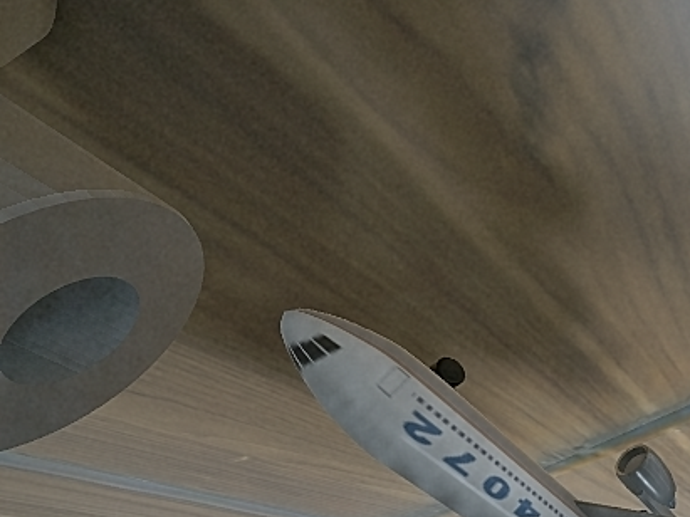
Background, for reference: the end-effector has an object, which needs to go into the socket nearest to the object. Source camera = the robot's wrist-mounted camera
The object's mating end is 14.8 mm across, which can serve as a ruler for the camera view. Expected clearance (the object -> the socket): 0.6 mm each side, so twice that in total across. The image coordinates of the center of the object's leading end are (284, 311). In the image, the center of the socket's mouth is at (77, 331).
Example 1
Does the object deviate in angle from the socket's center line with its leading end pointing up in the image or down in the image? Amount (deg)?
9 degrees up

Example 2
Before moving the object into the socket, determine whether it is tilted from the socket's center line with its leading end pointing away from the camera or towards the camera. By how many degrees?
8 degrees towards

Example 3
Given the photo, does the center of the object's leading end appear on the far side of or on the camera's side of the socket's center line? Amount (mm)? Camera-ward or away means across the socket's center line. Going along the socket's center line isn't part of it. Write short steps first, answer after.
Leading end at (284, 311), socket at (77, 331)
Gap along the axis ≈ 14.0 mm
Pushed straight in, it lands at (145, 225)
Its miss has a component of 29.5 px towards the camera
Scale that way ≈ 6.07 px/mm
Offset = 29.5 / 6.07 = 4.9 mm
Final answer: 4.9 mm to the camera's side
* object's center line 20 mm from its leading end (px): (413, 416)
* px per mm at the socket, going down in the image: 9.1
